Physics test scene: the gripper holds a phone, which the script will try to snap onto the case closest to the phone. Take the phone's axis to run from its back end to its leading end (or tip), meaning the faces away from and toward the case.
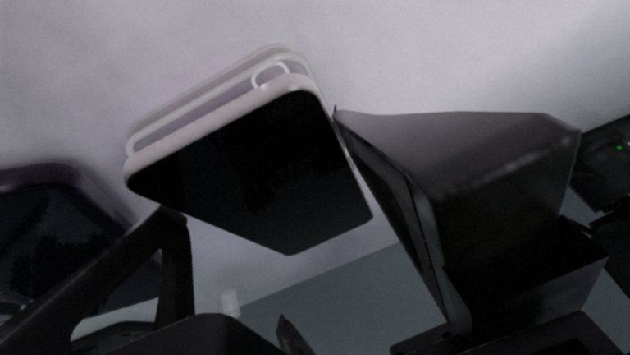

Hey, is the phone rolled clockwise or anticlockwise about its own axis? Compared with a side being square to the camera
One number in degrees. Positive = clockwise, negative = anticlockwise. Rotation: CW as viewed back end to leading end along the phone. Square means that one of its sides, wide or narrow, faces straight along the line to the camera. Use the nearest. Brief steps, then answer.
Across its leading end, its midline runs from (234, 221) to (350, 165)
Square to the camera, that would run from (226, 216) to (351, 173)
So it's rolled about 14° anticlockwise
Answer: -14

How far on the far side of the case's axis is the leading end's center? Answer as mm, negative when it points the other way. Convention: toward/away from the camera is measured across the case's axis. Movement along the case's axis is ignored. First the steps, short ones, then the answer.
Leading end at (290, 194), case at (289, 185)
Gap along the axis ≈ 7.6 mm
Pushed straight on, it lands at (286, 182)
Its miss has a component of 3.6 px nearer to the camera
Scale that way ≈ 0.93 px/mm
Offset = 3.6 / 0.93 = 3.9 mm
Answer: -3.9

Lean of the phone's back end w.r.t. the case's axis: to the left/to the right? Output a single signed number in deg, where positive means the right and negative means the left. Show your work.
Leading end at (290, 194)
10 mm back along its center line: (296, 210)
If it were straight, that would be at (296, 210)
The difference has a component of 0.2 px to the left
At about 1.95 px/mm, that's 0.2 / 1.95 = 0.1 mm
Its back end leans asin(0.1 / 10) = 1° that way, so its leading end points to the right
Answer: -1

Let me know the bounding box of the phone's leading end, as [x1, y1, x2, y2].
[111, 60, 370, 246]

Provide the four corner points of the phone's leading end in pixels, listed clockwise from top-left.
(111, 162), (301, 60), (370, 208), (286, 246)

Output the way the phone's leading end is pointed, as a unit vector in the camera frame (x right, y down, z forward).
[-0.32, -0.81, 0.49]

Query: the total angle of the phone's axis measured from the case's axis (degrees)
1
